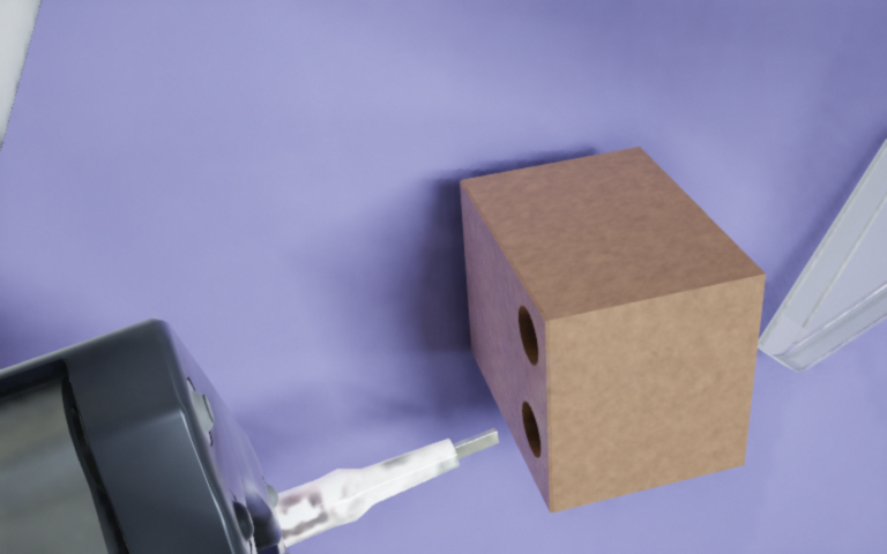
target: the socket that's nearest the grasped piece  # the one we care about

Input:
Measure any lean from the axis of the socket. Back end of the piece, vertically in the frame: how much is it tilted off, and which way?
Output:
8°, down
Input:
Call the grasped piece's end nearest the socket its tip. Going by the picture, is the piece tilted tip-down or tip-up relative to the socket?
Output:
tip-up
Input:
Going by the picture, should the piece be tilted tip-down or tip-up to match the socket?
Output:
tip-down
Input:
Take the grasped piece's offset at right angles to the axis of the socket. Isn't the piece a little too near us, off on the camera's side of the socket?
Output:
No
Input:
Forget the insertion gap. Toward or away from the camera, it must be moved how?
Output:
Toward the camera
